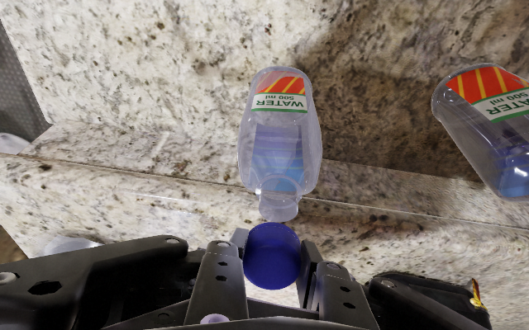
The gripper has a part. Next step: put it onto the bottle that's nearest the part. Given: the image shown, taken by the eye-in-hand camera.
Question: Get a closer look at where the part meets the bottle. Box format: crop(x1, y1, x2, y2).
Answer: crop(200, 130, 360, 290)
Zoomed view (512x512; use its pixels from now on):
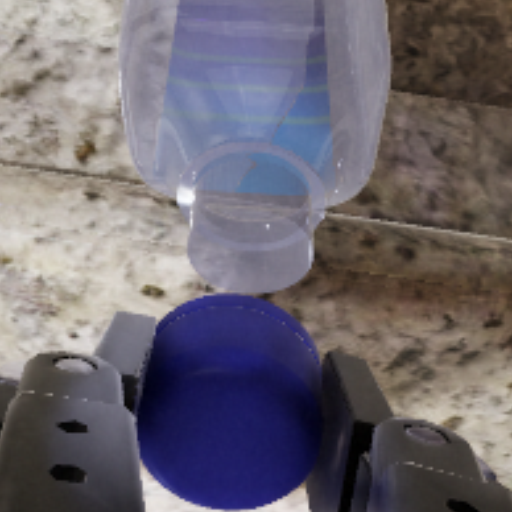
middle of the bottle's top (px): x=249, y=253
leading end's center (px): x=231, y=369
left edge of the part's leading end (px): x=142, y=363
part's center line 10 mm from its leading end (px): x=227, y=407
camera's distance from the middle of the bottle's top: 17.3 cm
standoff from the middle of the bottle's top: 28.1 mm
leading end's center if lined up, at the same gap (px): x=245, y=378
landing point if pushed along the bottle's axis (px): x=237, y=245
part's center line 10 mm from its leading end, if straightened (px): x=229, y=423
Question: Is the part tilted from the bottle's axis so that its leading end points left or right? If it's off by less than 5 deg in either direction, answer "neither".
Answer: neither
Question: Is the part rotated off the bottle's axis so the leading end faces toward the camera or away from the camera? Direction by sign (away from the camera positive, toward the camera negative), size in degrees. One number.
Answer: 21.1
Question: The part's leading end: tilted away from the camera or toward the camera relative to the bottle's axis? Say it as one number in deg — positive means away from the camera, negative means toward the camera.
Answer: 21.1
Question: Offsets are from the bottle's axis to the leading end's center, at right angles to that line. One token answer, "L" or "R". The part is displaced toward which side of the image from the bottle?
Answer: L
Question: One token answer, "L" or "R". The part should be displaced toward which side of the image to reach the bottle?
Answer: R
